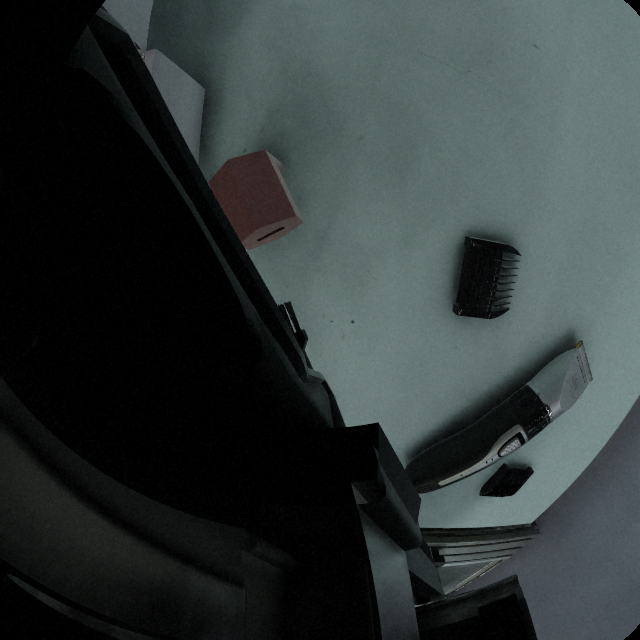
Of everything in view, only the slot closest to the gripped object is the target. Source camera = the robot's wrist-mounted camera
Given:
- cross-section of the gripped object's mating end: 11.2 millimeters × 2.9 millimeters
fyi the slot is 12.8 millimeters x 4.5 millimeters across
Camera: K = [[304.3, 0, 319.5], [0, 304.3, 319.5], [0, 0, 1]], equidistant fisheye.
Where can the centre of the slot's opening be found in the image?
(270, 234)
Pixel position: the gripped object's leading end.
(276, 305)
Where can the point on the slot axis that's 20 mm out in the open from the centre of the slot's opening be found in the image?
(289, 277)
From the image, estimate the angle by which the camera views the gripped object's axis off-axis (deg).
84
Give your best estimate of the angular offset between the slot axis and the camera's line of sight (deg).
76
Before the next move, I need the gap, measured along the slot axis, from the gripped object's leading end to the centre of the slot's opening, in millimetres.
28
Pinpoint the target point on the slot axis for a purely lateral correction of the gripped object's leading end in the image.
(298, 296)
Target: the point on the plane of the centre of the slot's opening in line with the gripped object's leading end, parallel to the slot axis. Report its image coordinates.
(248, 240)
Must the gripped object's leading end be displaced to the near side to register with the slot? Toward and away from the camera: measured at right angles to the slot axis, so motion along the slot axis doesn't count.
no
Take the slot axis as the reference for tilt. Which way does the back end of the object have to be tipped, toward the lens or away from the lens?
Away from the lens
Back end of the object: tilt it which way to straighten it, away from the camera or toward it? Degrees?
Away from the camera, 5°
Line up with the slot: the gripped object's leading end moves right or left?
right
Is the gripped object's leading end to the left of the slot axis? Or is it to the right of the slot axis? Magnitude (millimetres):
9 mm left
